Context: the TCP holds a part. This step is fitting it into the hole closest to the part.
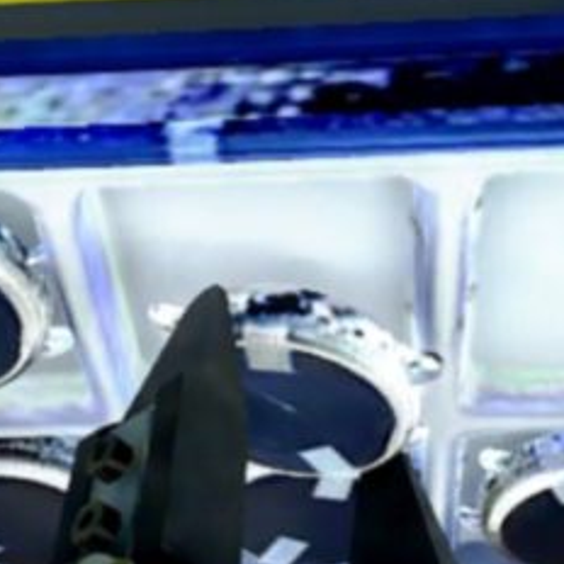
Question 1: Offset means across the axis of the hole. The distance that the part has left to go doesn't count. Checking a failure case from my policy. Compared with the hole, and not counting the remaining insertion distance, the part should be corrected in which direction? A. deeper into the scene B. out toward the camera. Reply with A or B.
B
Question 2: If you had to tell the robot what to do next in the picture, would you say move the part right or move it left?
I'd say move it left.
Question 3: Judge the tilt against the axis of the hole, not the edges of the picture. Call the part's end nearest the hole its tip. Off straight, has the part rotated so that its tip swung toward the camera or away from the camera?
Toward the camera
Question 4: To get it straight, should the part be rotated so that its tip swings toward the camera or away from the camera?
Away from the camera
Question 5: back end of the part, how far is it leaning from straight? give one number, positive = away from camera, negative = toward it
+4°
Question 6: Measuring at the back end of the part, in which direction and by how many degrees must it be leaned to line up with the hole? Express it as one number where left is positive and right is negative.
-8°
